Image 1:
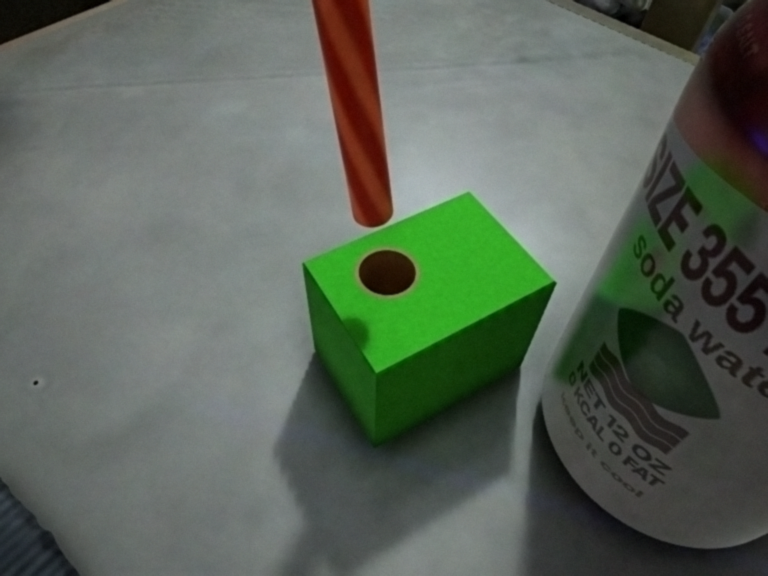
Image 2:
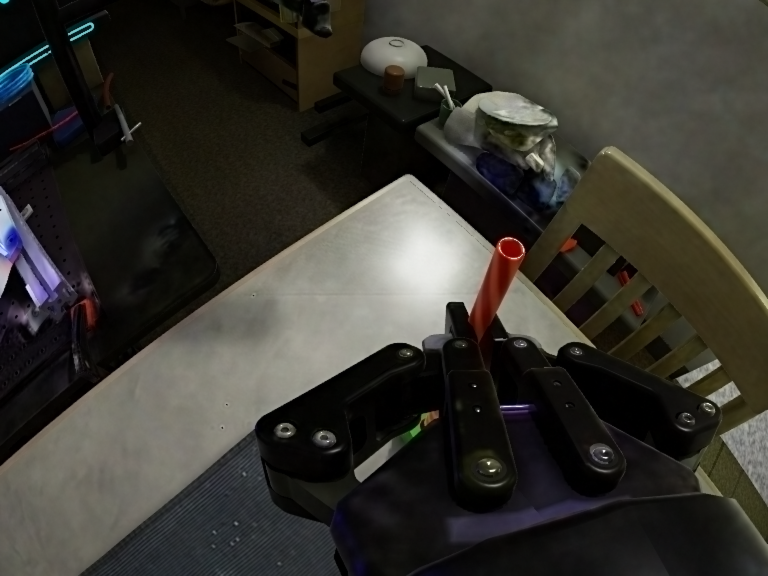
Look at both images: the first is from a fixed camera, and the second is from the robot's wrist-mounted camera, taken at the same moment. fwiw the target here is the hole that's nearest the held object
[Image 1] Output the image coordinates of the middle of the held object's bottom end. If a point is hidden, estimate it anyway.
[373, 214]
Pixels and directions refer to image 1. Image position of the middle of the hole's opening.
[387, 272]
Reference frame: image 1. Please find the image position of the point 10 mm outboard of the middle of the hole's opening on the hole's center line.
[388, 244]
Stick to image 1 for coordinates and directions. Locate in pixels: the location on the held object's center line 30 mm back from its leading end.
[353, 86]
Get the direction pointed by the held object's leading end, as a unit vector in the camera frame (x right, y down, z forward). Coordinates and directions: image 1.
[0.10, 0.64, 0.76]
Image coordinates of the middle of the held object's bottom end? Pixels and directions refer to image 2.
[429, 423]
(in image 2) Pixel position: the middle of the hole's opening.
[427, 425]
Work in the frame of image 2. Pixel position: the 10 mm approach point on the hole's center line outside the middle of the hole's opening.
[430, 424]
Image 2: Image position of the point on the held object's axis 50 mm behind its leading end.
[437, 407]
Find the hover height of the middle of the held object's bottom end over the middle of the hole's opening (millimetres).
20.8 mm
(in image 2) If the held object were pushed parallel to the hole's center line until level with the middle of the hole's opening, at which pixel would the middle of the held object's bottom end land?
[423, 426]
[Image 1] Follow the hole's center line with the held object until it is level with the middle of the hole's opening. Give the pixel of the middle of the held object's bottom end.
[372, 274]
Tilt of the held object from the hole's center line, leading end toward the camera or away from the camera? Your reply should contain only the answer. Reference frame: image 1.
Toward
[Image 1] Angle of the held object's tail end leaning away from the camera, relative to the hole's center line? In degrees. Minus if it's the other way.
3
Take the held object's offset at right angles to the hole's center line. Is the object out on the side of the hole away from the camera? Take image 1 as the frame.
No
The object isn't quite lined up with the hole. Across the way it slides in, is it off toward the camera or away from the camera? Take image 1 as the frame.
toward
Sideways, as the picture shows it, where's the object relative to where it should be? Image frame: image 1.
Too far left
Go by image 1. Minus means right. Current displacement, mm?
3.5 mm
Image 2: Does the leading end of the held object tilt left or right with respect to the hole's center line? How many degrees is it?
Right, 7°
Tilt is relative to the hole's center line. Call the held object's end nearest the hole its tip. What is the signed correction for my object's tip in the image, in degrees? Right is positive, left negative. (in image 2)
-7°
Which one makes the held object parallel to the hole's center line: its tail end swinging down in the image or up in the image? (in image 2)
Down
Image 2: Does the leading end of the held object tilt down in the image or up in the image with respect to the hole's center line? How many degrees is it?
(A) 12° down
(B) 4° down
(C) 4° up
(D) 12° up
B
